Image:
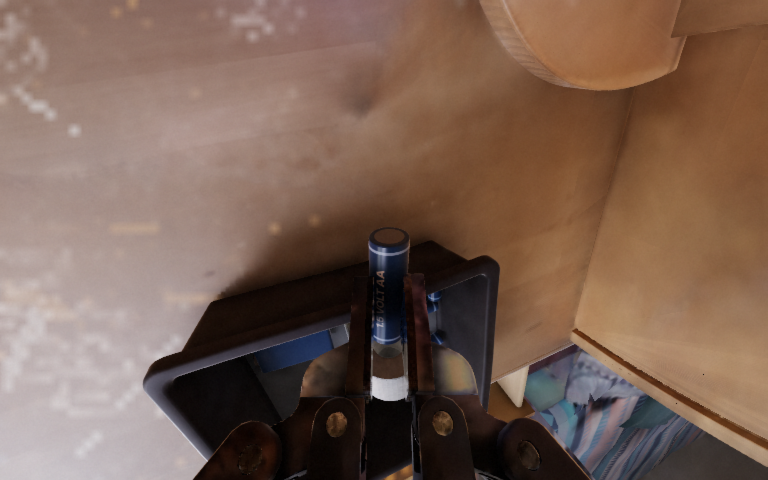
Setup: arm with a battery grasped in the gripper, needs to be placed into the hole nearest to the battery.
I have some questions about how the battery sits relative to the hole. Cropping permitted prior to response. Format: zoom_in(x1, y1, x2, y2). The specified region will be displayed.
zoom_in(290, 220, 480, 410)
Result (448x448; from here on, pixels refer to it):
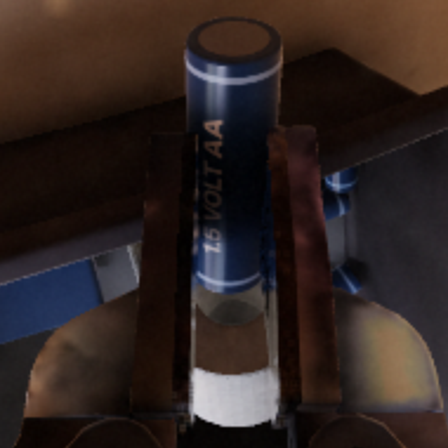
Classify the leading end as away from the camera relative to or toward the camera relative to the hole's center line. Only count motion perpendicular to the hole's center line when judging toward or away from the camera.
toward
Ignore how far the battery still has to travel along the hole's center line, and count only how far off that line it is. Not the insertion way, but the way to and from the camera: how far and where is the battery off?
2.9 mm too close to the camera
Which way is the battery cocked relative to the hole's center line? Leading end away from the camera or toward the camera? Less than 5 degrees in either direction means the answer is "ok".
toward
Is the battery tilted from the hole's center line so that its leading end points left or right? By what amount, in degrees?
4 degrees left
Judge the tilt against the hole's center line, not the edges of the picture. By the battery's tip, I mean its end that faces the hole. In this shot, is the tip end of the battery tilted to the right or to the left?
It's tilted to the left.
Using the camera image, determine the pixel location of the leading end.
(227, 266)
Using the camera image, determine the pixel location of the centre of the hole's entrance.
(231, 285)
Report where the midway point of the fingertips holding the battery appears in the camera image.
(230, 157)
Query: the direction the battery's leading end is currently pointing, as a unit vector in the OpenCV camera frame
[-0.01, 0.87, 0.50]
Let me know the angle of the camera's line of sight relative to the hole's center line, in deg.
26
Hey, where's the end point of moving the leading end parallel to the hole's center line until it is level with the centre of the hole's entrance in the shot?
(230, 300)
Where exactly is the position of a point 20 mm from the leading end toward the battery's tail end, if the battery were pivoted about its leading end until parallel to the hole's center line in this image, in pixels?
(221, 205)
